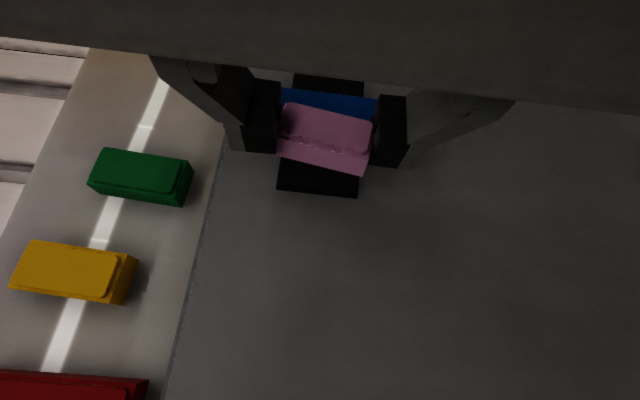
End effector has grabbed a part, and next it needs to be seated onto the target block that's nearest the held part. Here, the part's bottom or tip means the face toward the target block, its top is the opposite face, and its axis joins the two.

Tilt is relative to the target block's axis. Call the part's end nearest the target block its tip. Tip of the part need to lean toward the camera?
No
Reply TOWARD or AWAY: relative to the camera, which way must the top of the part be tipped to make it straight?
TOWARD
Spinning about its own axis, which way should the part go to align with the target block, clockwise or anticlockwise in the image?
It should go anticlockwise.
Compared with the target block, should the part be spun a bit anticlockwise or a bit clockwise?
anticlockwise
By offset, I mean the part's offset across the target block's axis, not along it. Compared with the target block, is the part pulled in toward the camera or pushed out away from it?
Pulled in
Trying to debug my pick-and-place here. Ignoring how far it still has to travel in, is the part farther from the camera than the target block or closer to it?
Closer
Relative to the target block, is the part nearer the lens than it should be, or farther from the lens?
Nearer
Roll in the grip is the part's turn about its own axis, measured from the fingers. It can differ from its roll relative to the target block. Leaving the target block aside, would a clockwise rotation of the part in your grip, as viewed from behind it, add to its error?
Yes
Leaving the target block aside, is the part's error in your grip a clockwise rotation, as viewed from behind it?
Yes
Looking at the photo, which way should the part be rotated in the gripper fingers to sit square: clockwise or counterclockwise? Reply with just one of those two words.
counterclockwise
